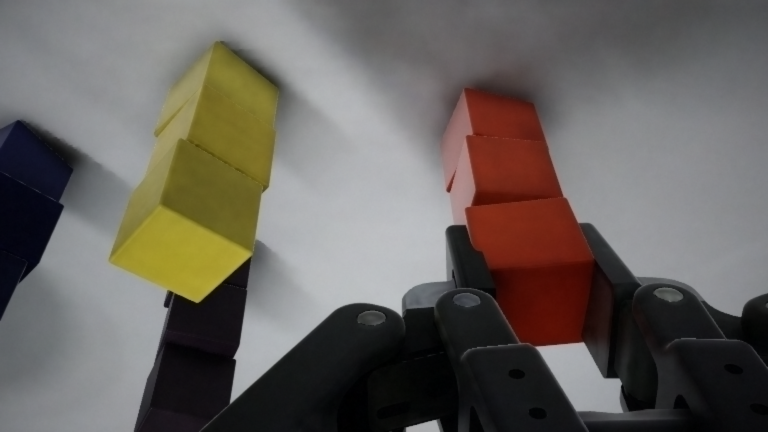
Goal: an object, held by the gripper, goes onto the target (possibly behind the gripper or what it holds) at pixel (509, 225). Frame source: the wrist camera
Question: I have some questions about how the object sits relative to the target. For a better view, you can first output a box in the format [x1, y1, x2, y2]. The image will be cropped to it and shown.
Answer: [340, 50, 710, 420]
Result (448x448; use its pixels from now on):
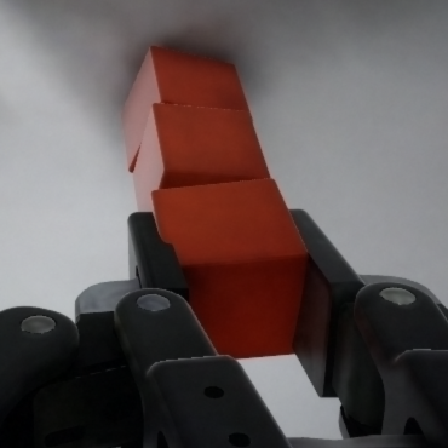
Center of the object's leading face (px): [211, 232]
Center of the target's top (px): [204, 212]
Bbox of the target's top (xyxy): [141, 168, 273, 251]
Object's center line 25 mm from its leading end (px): [236, 311]
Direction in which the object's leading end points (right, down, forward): [-0.02, -0.56, 0.83]
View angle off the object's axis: 38 degrees
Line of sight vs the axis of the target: 47 degrees
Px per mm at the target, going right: 4.2
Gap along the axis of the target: 18.2 mm
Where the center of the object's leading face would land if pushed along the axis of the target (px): [198, 174]
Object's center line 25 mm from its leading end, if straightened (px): [234, 326]
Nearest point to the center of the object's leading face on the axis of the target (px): [218, 269]
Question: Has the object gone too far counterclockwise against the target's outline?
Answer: Yes
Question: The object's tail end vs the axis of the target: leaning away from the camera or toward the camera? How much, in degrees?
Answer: Toward, 10 degrees
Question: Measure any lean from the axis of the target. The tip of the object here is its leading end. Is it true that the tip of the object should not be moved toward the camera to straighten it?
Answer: No
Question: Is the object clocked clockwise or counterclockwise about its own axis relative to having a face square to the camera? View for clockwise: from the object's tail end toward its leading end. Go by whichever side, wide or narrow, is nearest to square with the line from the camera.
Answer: Clockwise
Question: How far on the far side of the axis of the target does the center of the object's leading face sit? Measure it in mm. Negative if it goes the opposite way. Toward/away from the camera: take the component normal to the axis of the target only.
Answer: -12.8
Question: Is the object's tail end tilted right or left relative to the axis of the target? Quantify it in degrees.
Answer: Right, 2 degrees
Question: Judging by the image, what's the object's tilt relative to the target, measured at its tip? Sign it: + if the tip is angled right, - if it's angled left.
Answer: -2°
